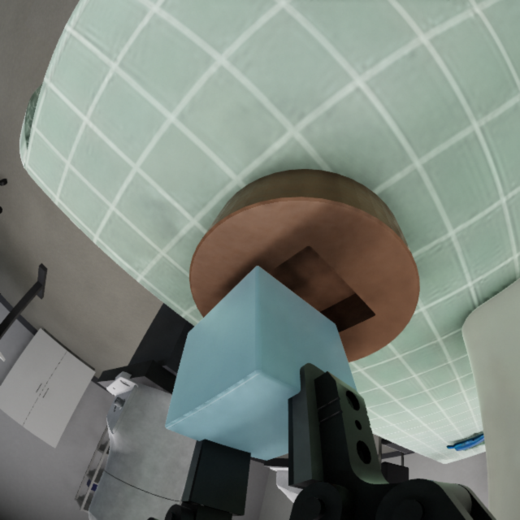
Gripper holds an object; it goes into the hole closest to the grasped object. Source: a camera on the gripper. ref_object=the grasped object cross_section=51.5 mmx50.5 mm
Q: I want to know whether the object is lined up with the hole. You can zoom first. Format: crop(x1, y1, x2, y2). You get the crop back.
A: crop(150, 200, 470, 520)
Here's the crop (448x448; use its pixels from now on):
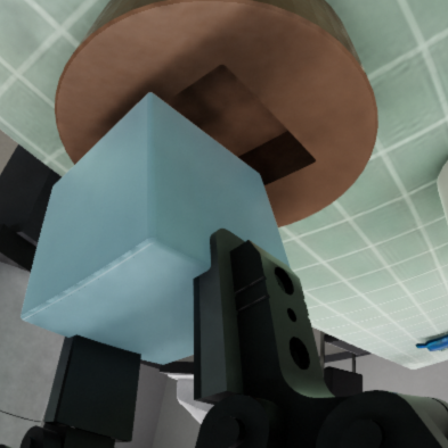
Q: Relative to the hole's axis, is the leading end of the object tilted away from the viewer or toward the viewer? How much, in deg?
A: 10° away
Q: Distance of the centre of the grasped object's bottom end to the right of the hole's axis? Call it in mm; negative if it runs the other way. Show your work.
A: Leading end at (155, 182), hole at (212, 152)
Gap along the axis ≈ 16.1 mm
Pushed straight in, it lands at (164, 147)
Its miss has a component of 48.3 px to the left
Scale that way ≈ 2.76 px/mm
Offset = 48.3 / 2.76 = 17.5 mm
Answer: -17.5
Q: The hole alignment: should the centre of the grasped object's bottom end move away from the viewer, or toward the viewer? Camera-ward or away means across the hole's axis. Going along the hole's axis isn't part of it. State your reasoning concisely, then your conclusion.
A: Leading end at (155, 182), hole at (212, 152)
Gap along the axis ≈ 16.1 mm
Pushed straight in, it lands at (164, 147)
Its miss has a component of 3.2 px away from the viewer
Scale that way ≈ 1.83 px/mm
Offset = 3.2 / 1.83 = 1.7 mm
Answer: toward
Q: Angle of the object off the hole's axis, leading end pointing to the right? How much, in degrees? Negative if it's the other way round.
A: -11
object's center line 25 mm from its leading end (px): (157, 241)
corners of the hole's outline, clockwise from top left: (108, 140), (222, 63), (317, 161), (204, 210)
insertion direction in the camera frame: [0.19, -0.60, 0.77]
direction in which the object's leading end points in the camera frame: [-0.01, -0.48, 0.88]
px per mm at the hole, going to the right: 2.8
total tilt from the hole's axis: 15°
